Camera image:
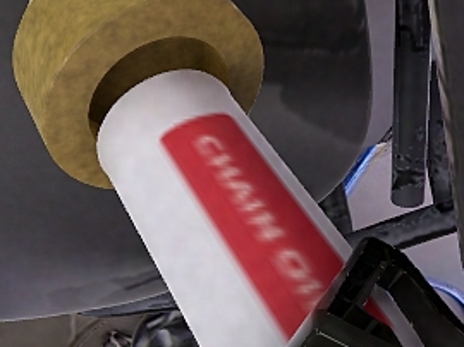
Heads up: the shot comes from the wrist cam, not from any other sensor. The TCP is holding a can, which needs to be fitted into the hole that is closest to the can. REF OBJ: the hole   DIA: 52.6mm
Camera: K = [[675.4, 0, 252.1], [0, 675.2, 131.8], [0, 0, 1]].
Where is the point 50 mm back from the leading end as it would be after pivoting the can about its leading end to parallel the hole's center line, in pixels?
(232, 228)
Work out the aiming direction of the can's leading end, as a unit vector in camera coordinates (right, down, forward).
[-0.49, -0.62, 0.61]
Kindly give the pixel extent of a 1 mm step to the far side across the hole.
2.0
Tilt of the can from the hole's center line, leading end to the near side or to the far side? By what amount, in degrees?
near side, 1°
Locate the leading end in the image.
(166, 128)
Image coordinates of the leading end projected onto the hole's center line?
(165, 107)
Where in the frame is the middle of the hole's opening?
(161, 101)
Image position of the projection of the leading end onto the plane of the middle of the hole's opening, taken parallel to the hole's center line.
(162, 122)
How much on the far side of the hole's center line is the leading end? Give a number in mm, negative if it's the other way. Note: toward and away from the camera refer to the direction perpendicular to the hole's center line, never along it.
9.1
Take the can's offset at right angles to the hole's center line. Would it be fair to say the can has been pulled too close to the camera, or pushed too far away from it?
pushed
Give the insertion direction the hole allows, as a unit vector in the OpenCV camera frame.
[-0.49, -0.62, 0.62]
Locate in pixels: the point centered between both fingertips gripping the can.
(331, 315)
